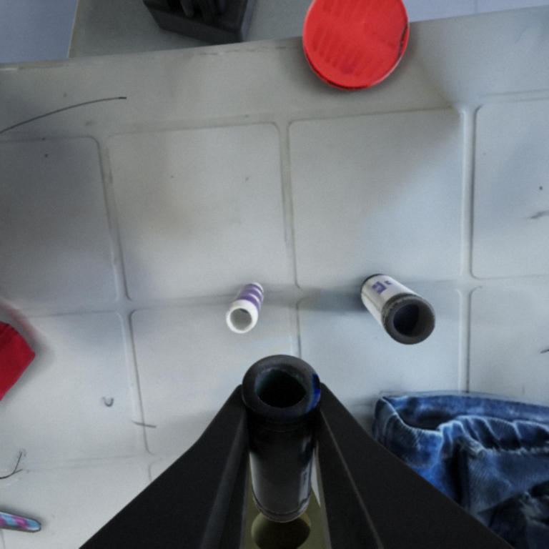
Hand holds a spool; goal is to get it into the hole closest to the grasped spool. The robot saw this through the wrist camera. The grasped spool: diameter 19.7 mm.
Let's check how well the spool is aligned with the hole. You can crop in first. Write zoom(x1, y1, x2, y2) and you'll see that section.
zoom(120, 239, 430, 549)
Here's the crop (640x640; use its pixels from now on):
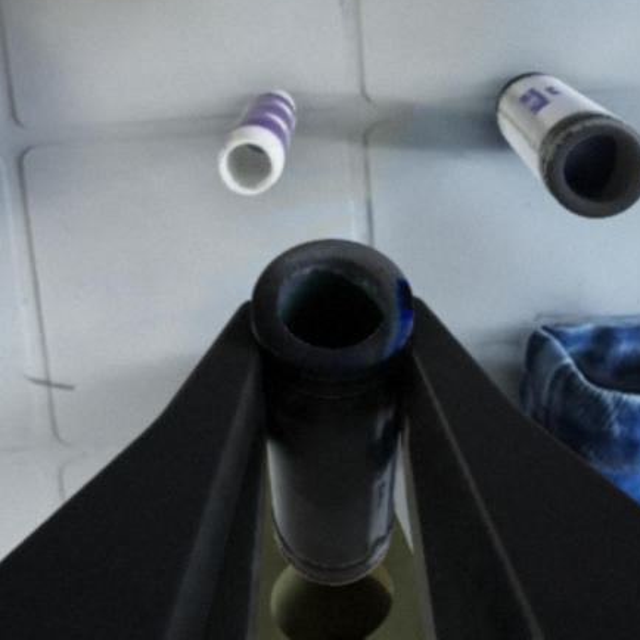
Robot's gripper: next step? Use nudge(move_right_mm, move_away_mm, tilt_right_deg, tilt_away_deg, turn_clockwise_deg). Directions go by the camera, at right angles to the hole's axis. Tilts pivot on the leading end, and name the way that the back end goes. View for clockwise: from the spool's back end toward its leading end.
nudge(-1.8, -0.3, -3, 28, 0)
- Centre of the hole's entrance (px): (331, 594)
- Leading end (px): (333, 518)
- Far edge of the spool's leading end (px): (327, 459)
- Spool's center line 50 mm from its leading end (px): (332, 334)
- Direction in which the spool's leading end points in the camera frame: [0.01, 0.80, 0.60]
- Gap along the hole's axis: 13.7 mm
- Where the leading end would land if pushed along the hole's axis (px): (342, 591)
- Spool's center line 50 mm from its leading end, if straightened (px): (298, 230)
